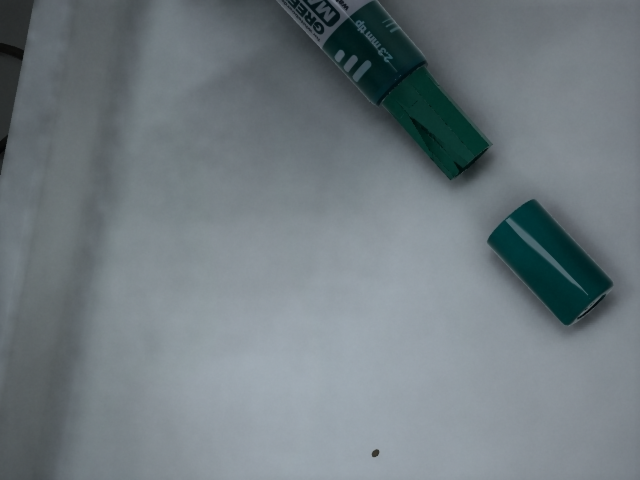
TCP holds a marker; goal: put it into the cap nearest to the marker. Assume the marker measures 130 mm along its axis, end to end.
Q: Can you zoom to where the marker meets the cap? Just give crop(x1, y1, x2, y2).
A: crop(300, 0, 610, 310)
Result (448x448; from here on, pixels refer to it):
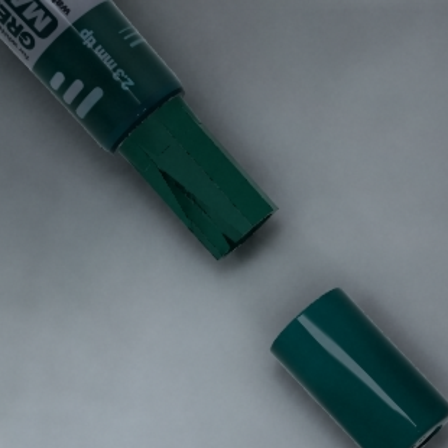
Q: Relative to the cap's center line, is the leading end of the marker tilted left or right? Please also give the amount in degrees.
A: left, 1°
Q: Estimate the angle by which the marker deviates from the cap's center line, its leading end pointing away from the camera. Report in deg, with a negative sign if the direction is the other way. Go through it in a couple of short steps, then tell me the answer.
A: Leading end at [248, 234]
50 mm back along its center line: [76, 41]
If it were straight, that would be at [77, 52]
The difference has a component of 12.2 px closer to the camera
At about 1.66 px/mm, that's 12.2 / 1.66 = 7.3 mm
Its back end leans asin(7.3 / 50) = 8° that way, so its leading end points farther from the camera
Answer: 8
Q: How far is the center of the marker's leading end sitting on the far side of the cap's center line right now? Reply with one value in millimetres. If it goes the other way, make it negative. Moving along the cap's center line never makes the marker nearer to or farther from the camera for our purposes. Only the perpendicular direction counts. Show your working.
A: Leading end at [248, 234], cap at [305, 319]
Gap along the axis ≈ 20.3 mm
Pushed straight in, it lands at [319, 311]
Its miss has a component of 3.4 px farther from the camera
Scale that way ≈ 0.95 px/mm
Offset = 3.4 / 0.95 = 3.6 mm
Answer: 3.6
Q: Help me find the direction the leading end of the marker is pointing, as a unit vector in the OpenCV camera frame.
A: [0.65, 0.75, -0.10]
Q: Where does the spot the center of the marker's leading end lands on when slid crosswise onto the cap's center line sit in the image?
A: [233, 242]
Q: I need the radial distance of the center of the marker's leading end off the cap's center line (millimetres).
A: 4.7 mm
